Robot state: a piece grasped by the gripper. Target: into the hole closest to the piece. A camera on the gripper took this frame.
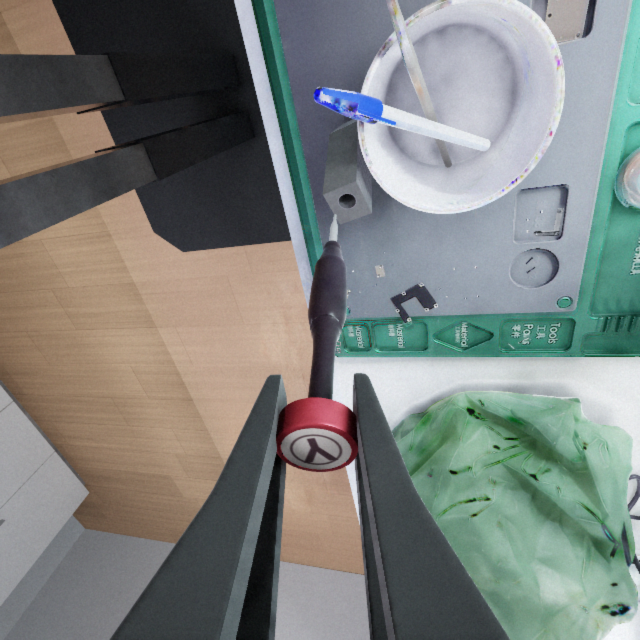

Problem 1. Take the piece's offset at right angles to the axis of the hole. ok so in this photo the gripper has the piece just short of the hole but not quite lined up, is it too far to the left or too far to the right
too far to the left
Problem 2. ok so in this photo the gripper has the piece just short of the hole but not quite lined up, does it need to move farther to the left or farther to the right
farther to the right
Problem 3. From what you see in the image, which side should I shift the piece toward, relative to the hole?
The right
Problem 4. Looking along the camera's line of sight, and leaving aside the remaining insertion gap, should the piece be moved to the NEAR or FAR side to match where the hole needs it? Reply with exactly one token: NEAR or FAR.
NEAR
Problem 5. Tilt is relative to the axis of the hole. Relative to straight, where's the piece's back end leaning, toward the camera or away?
It's leaning toward the camera.
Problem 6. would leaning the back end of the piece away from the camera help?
yes
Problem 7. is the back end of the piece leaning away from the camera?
no
